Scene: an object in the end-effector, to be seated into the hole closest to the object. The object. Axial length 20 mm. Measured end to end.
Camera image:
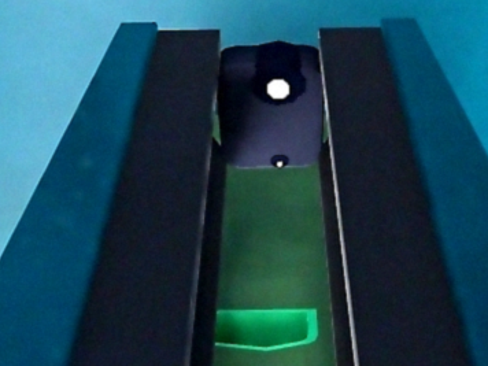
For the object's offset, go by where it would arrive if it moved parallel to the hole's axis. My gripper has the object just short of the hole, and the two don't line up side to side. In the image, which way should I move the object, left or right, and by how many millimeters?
Left, 2 mm
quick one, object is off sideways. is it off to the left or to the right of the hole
to the right
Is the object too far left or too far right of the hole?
right
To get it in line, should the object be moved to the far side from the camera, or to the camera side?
To the camera side, 2 mm.
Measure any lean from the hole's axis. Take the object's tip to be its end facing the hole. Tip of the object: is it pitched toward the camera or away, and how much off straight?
Away, 10°
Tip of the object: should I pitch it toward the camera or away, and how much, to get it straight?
Toward, 10°
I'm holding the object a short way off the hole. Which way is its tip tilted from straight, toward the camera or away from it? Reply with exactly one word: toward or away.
away
